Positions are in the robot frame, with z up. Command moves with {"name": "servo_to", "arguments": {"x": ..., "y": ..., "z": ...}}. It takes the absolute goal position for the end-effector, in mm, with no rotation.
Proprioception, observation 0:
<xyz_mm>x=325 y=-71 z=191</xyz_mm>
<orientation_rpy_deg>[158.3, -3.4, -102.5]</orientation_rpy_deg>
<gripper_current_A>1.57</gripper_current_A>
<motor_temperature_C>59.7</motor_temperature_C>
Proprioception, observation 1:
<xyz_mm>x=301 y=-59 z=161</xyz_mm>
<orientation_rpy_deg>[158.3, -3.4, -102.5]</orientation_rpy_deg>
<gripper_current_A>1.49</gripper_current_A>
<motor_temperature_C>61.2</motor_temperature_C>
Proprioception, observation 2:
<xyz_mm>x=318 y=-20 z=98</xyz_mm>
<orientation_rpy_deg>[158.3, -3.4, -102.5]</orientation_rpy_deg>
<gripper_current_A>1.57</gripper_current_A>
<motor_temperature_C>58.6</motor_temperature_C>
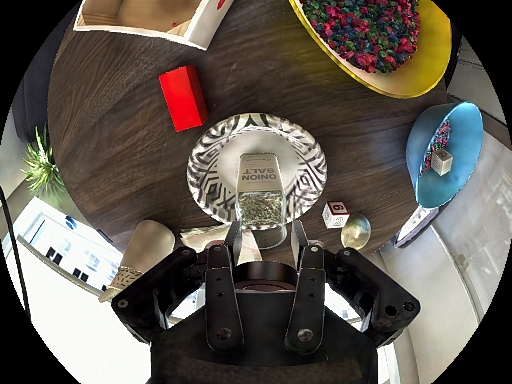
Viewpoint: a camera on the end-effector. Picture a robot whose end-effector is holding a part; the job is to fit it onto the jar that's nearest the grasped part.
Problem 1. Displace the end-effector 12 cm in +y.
{"name": "servo_to", "arguments": {"x": 318, "y": 100, "z": 98}}

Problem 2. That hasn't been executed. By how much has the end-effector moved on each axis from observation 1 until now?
x=17 y=39 z=-63
